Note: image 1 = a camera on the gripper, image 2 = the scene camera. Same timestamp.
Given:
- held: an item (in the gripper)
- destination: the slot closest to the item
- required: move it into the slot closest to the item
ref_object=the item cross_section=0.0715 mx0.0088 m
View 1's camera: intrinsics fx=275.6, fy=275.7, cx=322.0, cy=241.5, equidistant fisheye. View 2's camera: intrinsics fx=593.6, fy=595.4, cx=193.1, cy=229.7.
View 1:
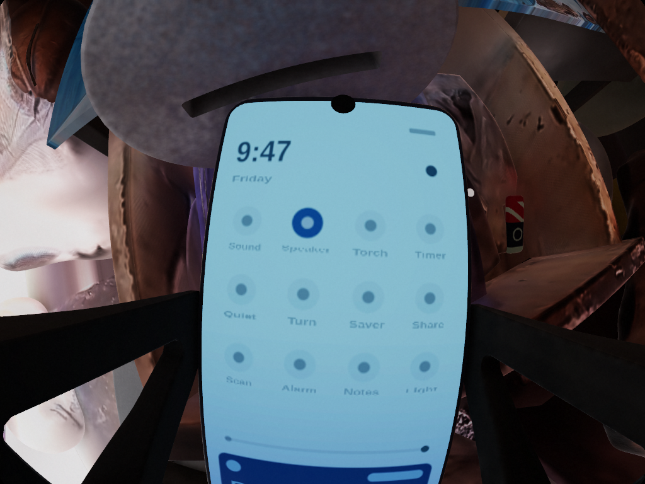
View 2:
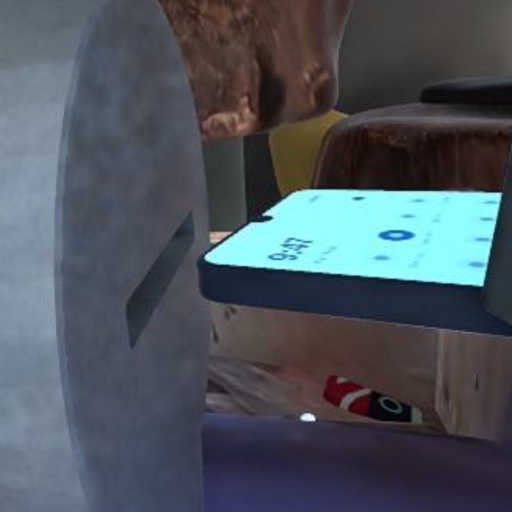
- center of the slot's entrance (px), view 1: (282, 78)
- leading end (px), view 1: (343, 103)
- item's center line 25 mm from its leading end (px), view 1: (341, 175)
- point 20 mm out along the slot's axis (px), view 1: (295, 122)
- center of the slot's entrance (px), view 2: (168, 264)
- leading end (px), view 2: (248, 234)
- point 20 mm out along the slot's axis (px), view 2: (247, 262)
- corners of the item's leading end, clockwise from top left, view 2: (189, 257), (288, 190), (289, 217), (193, 294)
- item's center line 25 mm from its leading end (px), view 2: (340, 239)
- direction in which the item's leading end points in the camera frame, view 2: [-0.88, -0.05, 0.48]
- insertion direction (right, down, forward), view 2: [-0.98, 0.03, 0.19]
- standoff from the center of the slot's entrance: 18.9 mm
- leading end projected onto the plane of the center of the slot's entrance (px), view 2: (179, 236)
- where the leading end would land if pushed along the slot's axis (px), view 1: (326, 63)

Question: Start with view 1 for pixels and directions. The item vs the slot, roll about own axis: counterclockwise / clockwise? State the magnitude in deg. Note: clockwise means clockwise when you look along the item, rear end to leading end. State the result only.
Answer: 0 degrees

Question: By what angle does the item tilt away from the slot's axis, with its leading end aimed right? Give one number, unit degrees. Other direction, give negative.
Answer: 18

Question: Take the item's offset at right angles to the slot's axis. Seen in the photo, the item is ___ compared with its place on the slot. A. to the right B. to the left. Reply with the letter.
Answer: A

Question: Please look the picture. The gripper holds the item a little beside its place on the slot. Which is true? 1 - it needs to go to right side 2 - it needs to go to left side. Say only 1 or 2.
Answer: 2
